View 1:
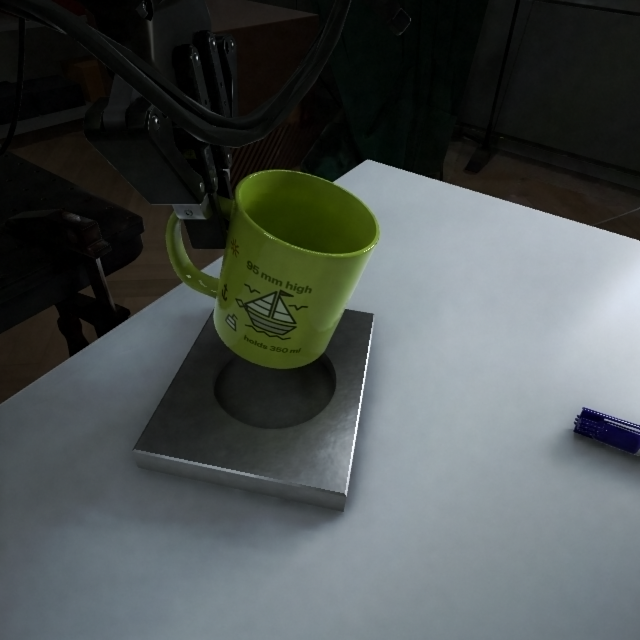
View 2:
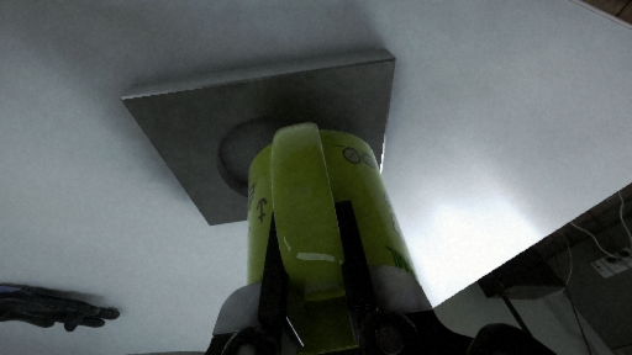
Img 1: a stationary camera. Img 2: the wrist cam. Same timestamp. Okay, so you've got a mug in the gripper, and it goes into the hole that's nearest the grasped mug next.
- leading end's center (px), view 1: (273, 322)
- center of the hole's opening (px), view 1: (275, 376)
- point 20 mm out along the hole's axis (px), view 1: (274, 357)
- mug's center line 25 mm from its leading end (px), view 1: (281, 297)
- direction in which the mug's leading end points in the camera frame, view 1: [-0.29, 0.69, 0.67]
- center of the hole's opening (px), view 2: (274, 165)
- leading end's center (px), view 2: (312, 173)
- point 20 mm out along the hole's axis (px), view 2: (274, 184)
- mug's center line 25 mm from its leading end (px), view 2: (318, 206)
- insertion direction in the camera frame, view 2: [-0.11, -0.68, 0.72]
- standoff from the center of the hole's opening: 24.4 mm
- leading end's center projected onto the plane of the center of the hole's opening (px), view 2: (309, 151)
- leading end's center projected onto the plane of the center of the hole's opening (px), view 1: (273, 346)

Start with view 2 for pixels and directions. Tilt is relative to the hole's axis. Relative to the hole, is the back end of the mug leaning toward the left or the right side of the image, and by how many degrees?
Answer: Toward the right side, 2.0 degrees

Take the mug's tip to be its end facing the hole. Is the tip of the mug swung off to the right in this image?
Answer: No.

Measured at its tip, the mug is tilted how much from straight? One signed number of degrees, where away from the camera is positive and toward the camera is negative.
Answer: -13.5°

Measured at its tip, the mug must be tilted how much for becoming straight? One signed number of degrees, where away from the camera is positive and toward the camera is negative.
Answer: +13.5°

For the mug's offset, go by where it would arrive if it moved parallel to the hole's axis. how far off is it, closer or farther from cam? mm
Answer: closer, 12.1 mm

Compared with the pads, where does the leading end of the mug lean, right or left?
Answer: left

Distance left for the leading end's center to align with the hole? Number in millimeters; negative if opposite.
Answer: 26.9

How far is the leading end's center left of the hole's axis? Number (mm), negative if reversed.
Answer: -26.9

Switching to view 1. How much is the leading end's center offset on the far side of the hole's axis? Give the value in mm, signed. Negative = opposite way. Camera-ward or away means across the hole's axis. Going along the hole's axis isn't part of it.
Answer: 29.5
